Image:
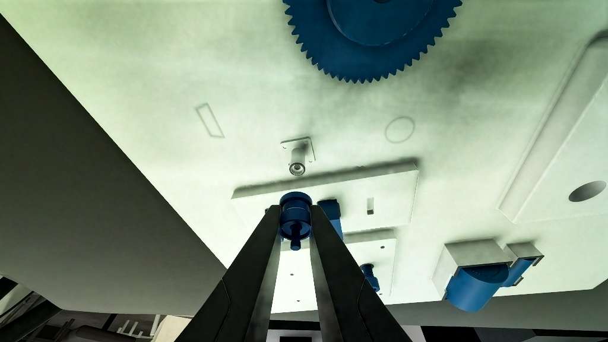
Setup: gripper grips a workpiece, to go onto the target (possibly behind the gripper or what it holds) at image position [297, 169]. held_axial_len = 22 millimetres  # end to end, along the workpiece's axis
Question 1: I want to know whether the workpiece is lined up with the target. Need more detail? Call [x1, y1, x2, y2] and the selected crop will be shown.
[250, 110, 390, 250]
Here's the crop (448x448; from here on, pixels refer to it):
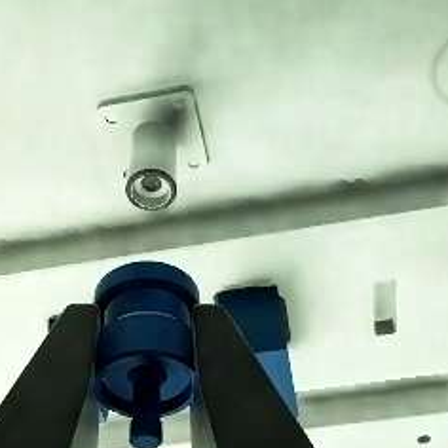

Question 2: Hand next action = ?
Move the workpiece 3.4 mm closer to the camera. Then guide it straight on.
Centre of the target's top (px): [151, 191]
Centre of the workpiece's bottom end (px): [146, 296]
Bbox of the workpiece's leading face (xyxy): [94, 258, 199, 330]
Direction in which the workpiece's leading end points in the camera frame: [-0.02, -0.61, 0.79]
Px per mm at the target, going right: 6.2
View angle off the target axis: 37°
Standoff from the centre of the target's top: 20.0 mm
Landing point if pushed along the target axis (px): [151, 208]
